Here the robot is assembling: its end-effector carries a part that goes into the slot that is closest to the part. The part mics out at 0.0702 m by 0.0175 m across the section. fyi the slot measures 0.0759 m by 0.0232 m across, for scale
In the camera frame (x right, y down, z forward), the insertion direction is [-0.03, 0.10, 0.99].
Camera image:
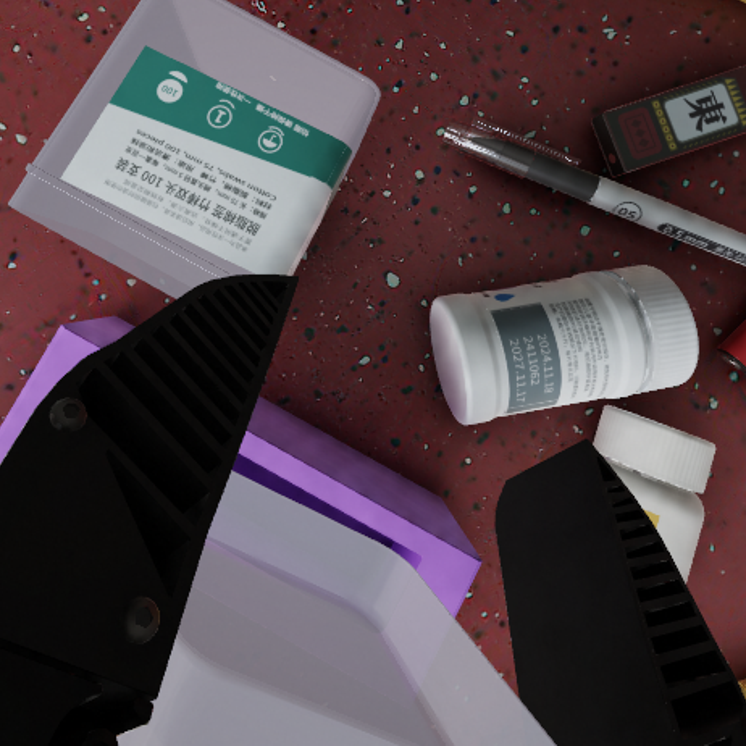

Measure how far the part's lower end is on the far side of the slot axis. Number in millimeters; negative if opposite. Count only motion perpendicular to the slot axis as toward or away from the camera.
-5.7

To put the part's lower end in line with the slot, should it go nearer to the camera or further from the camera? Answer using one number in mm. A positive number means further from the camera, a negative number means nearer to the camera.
5.7

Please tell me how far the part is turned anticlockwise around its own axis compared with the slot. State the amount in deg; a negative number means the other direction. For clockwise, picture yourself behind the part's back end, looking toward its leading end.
-1

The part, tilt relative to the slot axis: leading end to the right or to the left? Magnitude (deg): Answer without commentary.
left, 14 deg

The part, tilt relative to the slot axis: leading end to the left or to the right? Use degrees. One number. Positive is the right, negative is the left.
-14

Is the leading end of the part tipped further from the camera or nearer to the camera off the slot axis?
nearer

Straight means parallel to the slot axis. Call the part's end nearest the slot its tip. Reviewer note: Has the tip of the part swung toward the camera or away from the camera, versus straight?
The tip has swung 2° toward the camera.

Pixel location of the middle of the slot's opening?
(277, 526)

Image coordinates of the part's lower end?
(269, 531)

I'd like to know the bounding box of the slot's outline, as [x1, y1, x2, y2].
[131, 417, 422, 638]

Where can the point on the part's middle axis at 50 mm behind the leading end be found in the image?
(330, 683)

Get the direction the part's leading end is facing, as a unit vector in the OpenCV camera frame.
[-0.27, 0.02, 0.96]

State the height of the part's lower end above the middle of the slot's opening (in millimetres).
17.4 mm

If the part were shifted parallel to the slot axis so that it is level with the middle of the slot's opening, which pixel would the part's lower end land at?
(273, 503)

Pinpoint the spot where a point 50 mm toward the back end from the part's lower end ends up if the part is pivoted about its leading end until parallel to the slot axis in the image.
(251, 667)
